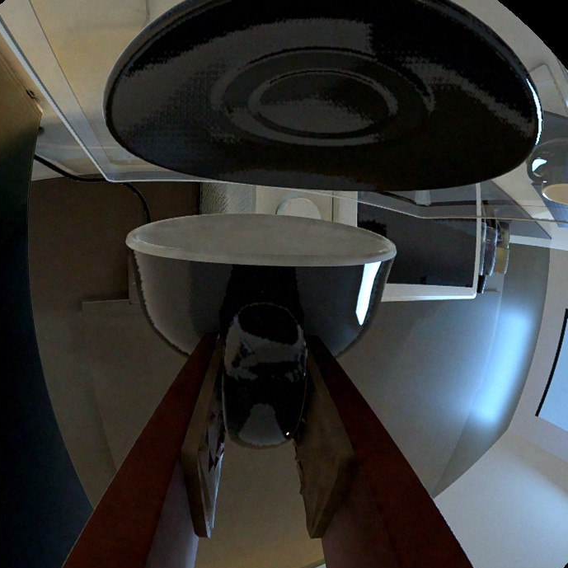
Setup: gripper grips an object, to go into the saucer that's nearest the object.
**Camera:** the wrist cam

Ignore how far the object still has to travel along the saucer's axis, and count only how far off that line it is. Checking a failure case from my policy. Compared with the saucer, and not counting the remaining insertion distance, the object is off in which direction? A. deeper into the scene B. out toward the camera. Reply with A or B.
A

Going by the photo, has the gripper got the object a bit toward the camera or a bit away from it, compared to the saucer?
A bit away from the camera, 10.0 mm.

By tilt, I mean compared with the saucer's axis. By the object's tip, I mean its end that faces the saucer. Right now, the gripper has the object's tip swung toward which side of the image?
Right

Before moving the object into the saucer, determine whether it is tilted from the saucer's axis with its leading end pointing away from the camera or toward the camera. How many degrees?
12° toward

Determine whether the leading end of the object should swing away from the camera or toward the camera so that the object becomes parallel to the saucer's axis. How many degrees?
12° away
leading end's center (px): (261, 222)
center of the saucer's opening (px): (324, 147)
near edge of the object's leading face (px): (235, 247)
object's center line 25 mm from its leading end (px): (259, 281)
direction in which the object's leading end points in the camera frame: [0.03, -0.90, -0.43]
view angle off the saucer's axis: 68°
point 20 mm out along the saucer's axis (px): (324, 197)
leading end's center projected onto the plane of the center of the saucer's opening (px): (263, 154)
